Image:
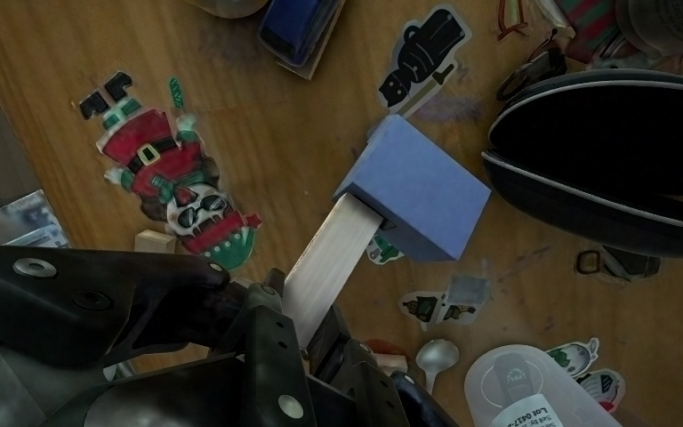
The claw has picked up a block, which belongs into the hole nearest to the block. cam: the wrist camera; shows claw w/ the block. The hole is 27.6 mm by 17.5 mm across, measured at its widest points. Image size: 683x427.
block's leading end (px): (361, 207)
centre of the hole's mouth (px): (369, 213)
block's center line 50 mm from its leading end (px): (311, 286)
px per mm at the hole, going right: 1.8
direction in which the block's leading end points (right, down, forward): [0.52, -0.79, 0.31]
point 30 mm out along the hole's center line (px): (342, 258)
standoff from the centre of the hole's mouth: 1.3 mm
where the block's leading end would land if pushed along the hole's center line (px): (362, 205)
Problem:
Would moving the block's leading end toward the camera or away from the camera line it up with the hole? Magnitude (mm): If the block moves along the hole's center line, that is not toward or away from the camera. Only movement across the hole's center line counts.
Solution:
away, 4.9 mm
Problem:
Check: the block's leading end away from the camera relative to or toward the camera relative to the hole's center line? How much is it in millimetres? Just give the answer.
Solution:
toward, 4.9 mm
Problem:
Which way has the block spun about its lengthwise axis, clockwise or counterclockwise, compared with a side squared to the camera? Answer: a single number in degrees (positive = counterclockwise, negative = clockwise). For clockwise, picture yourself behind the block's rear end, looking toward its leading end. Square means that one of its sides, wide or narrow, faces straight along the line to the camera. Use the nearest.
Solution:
-10
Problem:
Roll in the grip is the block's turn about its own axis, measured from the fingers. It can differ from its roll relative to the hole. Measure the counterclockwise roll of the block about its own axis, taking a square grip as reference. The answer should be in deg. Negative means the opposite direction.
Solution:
2
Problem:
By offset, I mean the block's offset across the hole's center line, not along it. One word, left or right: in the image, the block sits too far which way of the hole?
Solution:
left
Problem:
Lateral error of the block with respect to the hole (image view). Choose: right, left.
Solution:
Left
